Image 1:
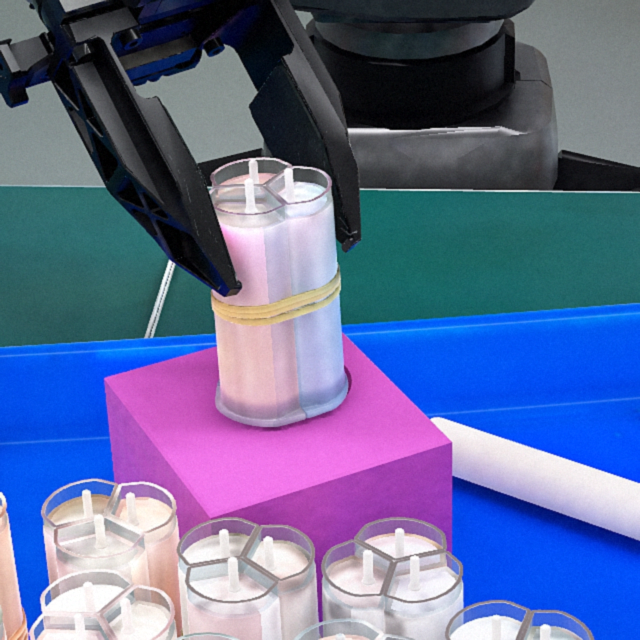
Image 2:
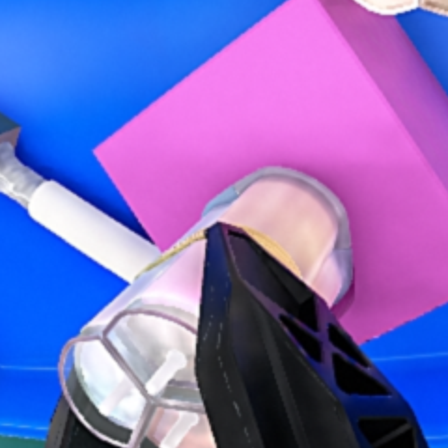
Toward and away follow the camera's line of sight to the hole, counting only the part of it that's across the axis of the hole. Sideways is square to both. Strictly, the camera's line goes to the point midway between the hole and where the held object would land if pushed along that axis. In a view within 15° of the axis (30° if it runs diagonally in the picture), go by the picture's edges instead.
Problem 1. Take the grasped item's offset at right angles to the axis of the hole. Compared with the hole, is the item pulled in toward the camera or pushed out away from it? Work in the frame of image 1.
Pulled in
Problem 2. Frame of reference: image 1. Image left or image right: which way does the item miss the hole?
Image left
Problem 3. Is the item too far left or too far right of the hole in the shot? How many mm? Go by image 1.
Left, 0.9 mm
